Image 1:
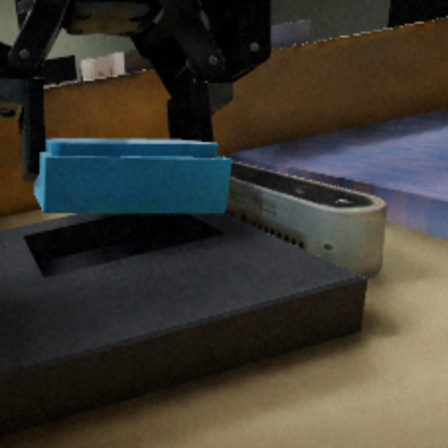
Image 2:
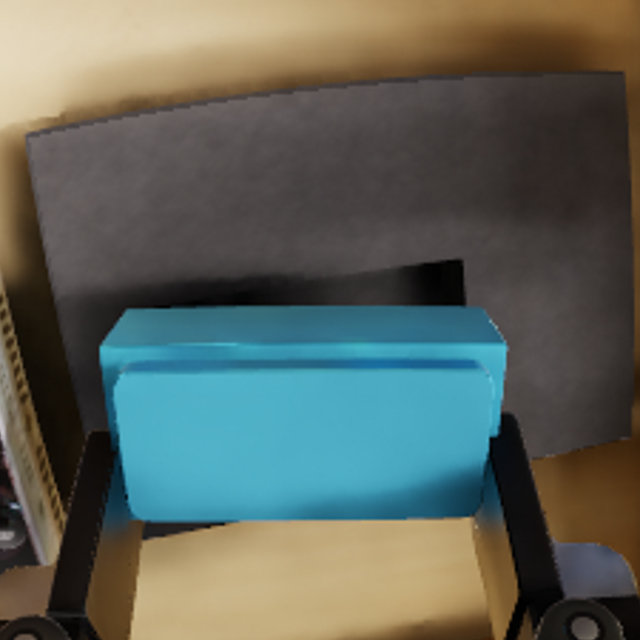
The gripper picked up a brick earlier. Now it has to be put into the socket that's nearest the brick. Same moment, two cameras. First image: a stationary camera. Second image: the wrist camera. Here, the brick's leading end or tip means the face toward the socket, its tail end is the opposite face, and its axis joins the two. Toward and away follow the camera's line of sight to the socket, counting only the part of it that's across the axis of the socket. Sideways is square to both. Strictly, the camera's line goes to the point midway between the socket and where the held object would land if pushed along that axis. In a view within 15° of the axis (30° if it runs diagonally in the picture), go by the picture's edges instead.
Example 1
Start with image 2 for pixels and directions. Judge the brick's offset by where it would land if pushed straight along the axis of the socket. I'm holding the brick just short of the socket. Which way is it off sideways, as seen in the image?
Left.
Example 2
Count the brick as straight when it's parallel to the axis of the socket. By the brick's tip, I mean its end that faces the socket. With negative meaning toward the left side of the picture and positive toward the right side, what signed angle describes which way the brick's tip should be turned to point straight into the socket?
-12°
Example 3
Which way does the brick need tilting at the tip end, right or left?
Left
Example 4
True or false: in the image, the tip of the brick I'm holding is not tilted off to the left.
True
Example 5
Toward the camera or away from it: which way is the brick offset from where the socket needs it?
Toward
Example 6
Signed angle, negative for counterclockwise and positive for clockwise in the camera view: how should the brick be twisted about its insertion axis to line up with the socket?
-7°
